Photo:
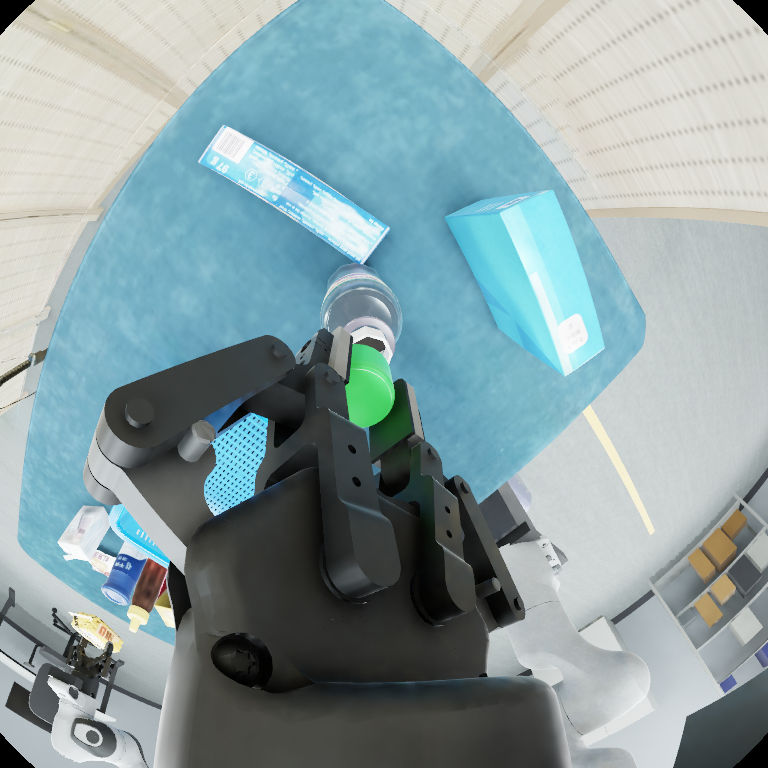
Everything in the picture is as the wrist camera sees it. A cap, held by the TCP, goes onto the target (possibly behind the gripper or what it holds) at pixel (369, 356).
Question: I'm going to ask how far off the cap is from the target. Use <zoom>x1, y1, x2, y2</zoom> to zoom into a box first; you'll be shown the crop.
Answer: <zoom>270, 290, 410, 430</zoom>
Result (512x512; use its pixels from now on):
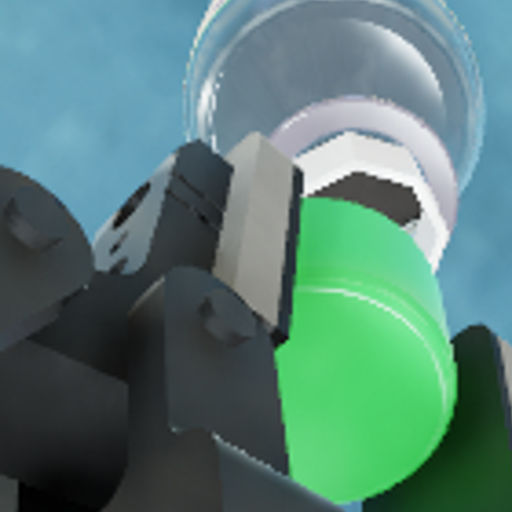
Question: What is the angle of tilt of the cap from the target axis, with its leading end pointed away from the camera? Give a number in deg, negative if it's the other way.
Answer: -6
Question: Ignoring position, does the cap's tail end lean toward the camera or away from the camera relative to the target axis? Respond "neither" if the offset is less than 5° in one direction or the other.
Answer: Away
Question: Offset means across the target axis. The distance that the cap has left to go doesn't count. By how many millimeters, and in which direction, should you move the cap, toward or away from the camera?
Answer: 4.6 mm away from the camera
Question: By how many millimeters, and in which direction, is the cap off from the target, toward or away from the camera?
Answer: 4.6 mm toward the camera
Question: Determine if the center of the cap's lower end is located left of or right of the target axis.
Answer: Left
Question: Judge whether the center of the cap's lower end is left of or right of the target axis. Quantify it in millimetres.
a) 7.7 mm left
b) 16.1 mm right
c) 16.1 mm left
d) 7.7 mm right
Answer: a
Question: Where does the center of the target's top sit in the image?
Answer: x=362, y=243
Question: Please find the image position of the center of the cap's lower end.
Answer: x=314, y=314
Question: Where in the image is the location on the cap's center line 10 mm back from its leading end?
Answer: x=315, y=357
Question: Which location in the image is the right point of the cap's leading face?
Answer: x=440, y=296
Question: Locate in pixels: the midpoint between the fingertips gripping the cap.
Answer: x=333, y=325
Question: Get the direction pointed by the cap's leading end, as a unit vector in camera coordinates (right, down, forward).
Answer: [-0.08, -0.51, 0.86]
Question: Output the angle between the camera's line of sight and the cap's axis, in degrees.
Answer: 29
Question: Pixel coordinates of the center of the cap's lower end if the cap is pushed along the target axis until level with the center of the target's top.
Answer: x=305, y=222
